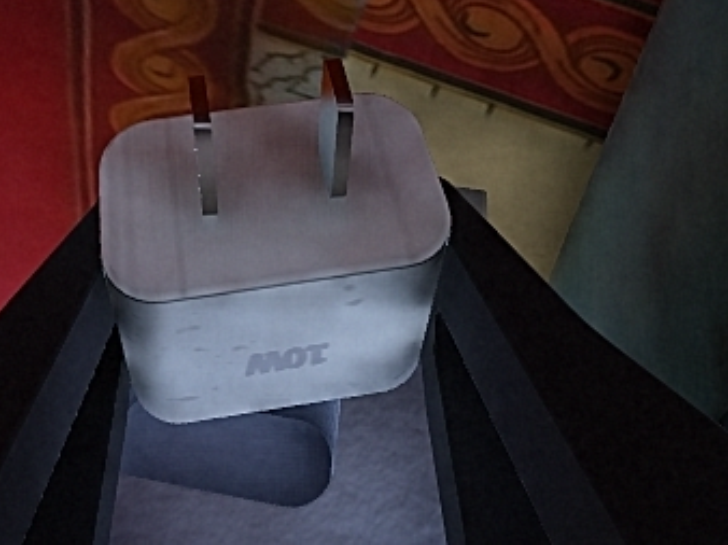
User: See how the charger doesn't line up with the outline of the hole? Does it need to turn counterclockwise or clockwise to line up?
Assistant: clockwise
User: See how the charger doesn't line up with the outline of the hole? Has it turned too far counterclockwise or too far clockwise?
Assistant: counterclockwise
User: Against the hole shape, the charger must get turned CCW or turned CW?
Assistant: CW
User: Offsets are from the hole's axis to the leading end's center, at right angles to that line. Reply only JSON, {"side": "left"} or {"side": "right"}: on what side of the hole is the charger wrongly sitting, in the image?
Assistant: {"side": "right"}
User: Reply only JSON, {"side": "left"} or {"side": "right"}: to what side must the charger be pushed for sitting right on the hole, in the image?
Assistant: {"side": "left"}
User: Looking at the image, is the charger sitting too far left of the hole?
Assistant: No
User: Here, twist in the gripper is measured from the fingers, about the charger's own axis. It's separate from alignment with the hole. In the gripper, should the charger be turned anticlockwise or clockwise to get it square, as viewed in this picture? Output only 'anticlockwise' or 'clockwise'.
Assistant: clockwise
